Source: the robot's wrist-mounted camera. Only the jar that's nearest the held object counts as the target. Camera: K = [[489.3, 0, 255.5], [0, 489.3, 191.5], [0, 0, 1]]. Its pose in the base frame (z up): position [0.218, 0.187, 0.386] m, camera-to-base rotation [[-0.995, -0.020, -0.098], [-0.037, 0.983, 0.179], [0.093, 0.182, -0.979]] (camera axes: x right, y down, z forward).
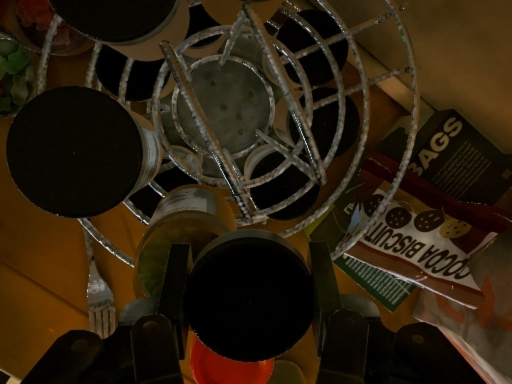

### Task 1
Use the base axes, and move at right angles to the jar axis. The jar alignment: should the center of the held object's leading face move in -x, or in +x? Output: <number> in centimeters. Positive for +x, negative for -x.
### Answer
2.26
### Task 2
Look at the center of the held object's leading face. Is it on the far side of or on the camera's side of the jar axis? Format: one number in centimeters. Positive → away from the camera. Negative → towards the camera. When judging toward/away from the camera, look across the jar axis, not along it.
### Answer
0.32
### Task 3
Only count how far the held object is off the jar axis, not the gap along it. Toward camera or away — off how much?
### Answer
3.2 mm away from the camera.
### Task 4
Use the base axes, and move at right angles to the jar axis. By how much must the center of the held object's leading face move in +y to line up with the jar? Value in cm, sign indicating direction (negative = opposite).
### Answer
-0.16
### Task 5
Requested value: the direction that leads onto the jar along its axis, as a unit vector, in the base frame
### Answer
[0.00, 0.00, -1.00]
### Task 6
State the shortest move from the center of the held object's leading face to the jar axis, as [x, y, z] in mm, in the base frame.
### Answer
[22.6, -1.6, 0.0]
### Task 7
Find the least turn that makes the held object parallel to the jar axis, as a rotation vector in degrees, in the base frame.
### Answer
[-1, -5, 0]
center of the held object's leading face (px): (250, 288)
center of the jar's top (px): (189, 268)
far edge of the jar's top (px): (192, 313)
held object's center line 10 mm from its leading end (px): (250, 299)
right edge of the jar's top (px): (237, 265)
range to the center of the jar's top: 19.6 cm
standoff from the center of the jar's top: 1.71 cm
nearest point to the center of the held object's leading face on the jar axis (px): (187, 284)
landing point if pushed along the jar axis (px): (246, 272)
